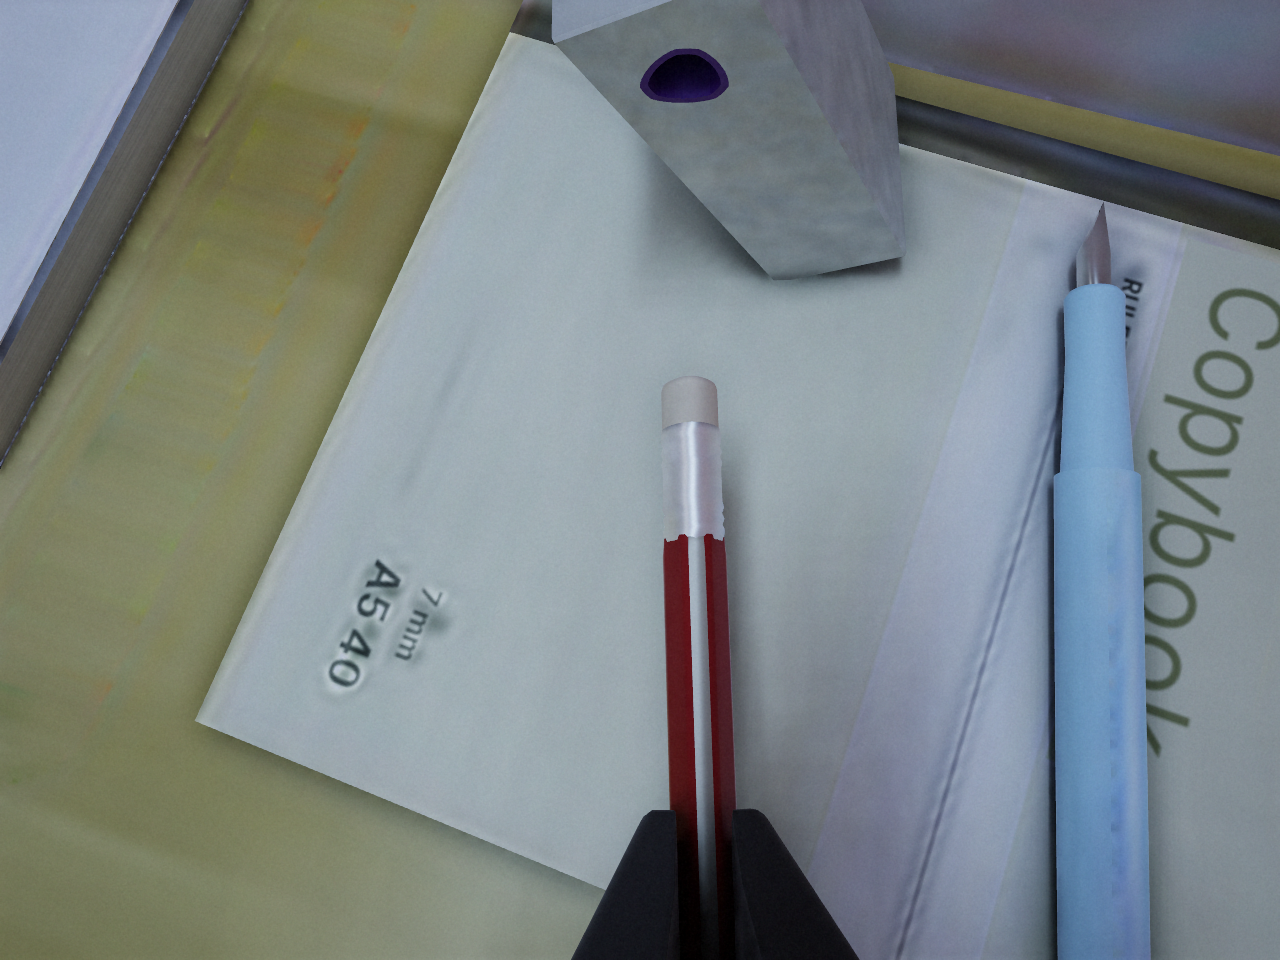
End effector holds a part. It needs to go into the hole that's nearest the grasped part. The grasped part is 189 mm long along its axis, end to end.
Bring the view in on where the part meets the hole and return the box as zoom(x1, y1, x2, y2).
zoom(370, 0, 1140, 770)
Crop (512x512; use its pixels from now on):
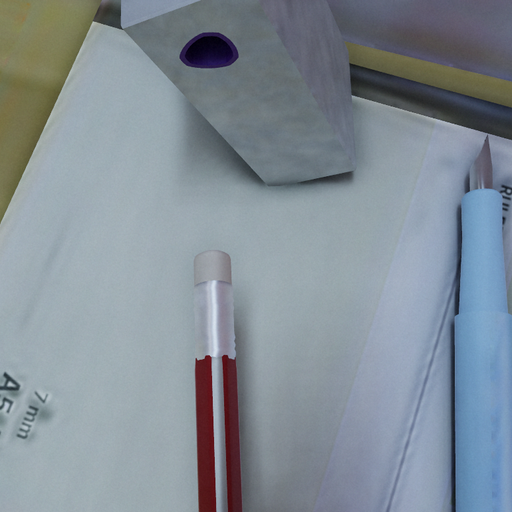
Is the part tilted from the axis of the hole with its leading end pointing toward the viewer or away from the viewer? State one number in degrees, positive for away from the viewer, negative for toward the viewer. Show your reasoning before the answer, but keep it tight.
If it were straight, the part would be seen about 71° from end-on
It's seen about 73° from end-on
Its rear end leans 73 - 71 = 2° away from the viewer, so its leading end points toward the viewer
=> -2
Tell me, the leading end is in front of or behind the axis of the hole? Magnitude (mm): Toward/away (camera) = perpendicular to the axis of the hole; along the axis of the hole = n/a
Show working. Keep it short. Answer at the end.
Leading end at x=212, y=254, hole at x=209, y=52
Gap along the axis ≈ 34.7 mm
Pushed straight in, it lands at x=209, y=81
Its miss has a component of 28.9 px away from the viewer
Scale that way ≈ 3.25 px/mm
Offset = 28.9 / 3.25 = 8.9 mm
=> behind, 8.9 mm
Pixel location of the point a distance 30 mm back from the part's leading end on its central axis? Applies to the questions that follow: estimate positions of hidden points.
x=217, y=423
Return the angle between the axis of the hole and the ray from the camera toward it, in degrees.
55°
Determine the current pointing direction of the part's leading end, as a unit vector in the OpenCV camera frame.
[-0.02, -0.98, 0.20]
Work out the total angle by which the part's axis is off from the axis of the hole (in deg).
2°
